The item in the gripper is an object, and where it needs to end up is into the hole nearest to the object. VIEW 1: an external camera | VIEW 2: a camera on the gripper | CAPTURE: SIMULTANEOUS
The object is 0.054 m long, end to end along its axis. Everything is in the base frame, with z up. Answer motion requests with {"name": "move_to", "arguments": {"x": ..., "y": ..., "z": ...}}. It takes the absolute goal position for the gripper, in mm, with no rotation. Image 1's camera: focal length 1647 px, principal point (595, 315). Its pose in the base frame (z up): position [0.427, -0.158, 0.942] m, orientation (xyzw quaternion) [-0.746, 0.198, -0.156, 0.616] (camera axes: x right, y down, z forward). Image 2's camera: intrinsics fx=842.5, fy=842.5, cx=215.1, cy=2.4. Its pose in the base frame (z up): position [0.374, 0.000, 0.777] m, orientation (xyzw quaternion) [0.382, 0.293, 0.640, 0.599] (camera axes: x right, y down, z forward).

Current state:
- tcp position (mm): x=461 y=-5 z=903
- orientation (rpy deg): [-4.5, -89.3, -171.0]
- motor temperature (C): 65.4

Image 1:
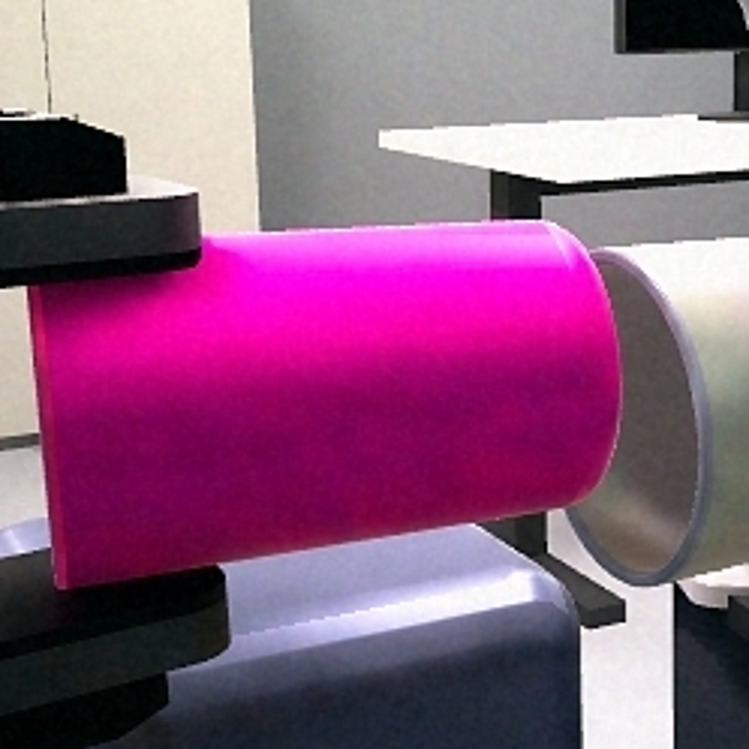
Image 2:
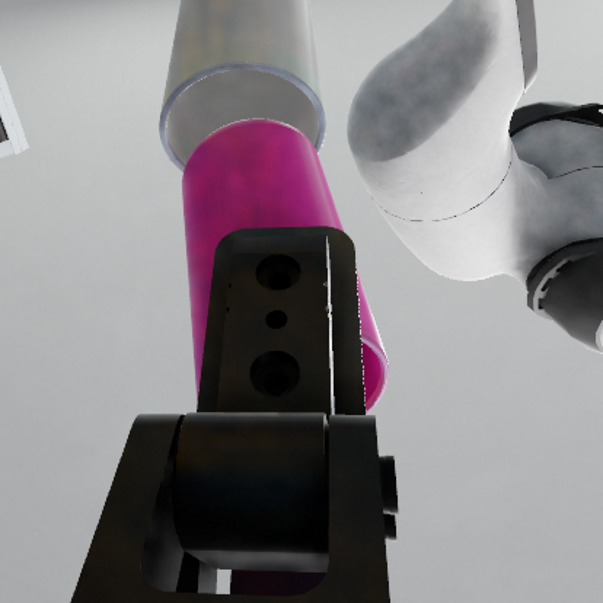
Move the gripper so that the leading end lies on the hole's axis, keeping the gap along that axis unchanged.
{"name": "move_to", "arguments": {"x": 461, "y": -5, "z": 896}}

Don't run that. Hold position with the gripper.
{"name": "move_to", "arguments": {"x": 461, "y": -5, "z": 903}}

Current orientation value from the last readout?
[-4.5, -89.3, -171.0]
